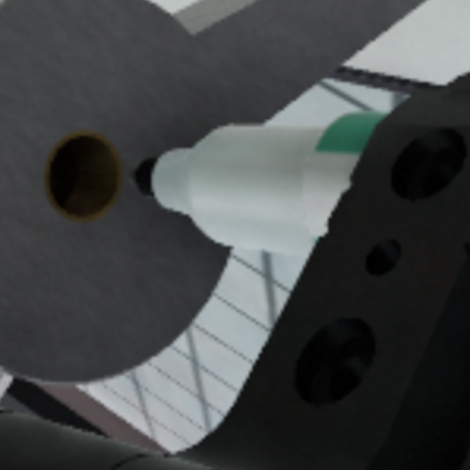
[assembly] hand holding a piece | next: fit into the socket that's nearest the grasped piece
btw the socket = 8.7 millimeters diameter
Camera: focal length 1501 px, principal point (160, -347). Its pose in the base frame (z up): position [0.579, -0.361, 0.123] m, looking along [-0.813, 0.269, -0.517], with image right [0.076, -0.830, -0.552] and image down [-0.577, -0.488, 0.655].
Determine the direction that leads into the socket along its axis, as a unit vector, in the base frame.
[-0.87, 0.49, 0.00]
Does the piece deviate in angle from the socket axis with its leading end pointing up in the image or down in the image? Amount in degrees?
0°
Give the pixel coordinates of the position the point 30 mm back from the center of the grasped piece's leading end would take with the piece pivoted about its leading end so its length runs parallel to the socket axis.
(278, 186)
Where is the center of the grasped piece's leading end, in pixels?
(134, 176)
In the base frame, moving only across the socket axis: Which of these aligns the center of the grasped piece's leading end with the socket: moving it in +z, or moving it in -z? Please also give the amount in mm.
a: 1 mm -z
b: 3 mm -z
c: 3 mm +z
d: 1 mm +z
c
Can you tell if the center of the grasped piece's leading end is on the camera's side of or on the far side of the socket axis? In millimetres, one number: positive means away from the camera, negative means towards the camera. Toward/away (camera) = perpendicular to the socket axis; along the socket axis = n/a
6
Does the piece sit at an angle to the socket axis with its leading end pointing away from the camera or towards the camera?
towards
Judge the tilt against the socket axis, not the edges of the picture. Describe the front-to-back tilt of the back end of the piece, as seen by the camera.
Leaning away from the camera
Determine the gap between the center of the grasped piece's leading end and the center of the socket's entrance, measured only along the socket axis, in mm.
2 mm
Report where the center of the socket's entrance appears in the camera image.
(83, 176)
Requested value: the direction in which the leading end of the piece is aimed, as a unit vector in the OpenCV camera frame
[-0.63, 0.21, 0.75]
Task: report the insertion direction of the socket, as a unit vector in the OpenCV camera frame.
[-0.48, 0.26, 0.84]
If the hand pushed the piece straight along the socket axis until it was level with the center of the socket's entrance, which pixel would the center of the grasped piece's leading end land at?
(127, 175)
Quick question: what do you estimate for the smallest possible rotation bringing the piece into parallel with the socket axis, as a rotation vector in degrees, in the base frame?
[-3, -5, 9]
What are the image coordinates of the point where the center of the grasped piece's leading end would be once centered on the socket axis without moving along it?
(90, 176)
